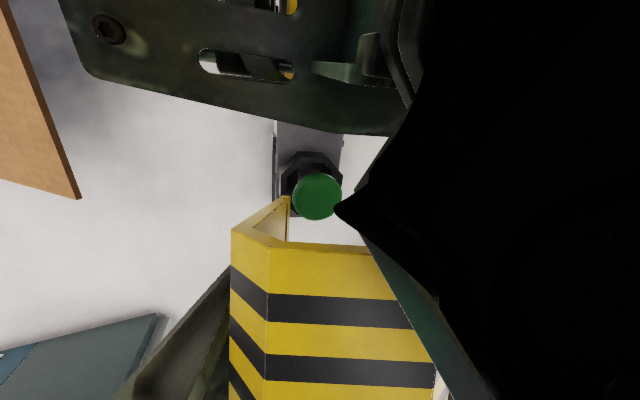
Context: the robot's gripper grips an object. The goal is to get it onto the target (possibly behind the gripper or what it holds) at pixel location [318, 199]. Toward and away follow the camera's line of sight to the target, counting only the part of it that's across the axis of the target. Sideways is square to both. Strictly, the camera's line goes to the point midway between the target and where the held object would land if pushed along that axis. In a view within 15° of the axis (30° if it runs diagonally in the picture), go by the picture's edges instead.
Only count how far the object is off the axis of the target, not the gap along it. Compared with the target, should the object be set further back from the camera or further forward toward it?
Further forward
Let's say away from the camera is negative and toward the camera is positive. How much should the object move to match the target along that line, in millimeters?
+18 mm
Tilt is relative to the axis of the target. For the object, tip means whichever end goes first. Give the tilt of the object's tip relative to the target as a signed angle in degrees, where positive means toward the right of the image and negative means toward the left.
+4°
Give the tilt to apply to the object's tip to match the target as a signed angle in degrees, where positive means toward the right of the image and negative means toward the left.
-4°
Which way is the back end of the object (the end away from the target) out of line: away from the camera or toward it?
Toward it
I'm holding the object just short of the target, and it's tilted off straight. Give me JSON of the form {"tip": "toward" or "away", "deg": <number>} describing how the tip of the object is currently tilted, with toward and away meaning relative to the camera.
{"tip": "away", "deg": 23}
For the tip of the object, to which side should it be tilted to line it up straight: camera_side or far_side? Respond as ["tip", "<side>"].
["tip", "camera_side"]
